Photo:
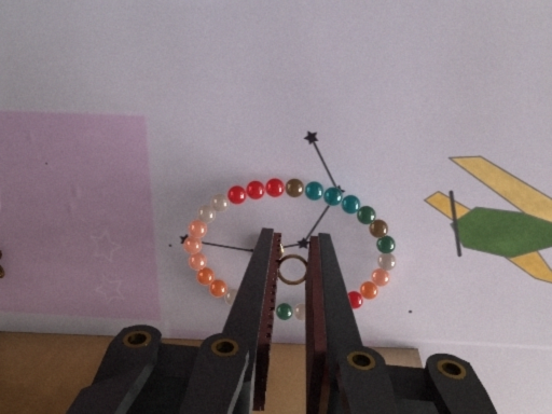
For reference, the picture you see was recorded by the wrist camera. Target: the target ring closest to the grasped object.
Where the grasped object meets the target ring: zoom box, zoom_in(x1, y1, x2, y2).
zoom_in(240, 200, 370, 330)
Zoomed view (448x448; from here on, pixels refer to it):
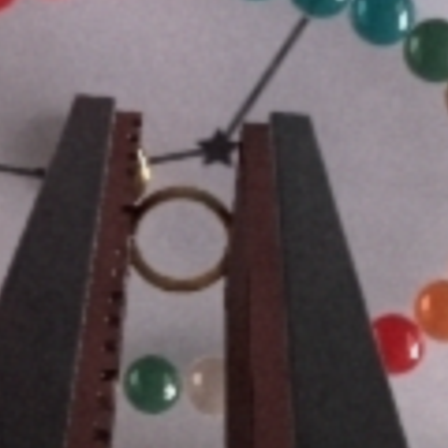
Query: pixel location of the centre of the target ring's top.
(99,177)
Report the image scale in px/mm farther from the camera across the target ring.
7.3
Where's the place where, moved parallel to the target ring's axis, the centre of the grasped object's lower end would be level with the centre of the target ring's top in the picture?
(182,167)
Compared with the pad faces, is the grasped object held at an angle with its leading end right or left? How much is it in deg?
Can't tell exactly from this view: somewhere between 8 degrees left and 33 degrees right. A closer look or another angle would help.
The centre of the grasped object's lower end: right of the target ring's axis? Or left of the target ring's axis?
right
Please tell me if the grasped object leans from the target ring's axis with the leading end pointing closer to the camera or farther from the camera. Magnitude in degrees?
3 degrees farther
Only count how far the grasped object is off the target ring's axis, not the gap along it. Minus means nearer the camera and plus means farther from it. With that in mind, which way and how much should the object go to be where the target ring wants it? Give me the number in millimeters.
+3 mm
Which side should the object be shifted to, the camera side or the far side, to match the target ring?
The far side, 3 mm.
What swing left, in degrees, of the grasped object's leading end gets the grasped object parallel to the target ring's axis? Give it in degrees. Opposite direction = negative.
0
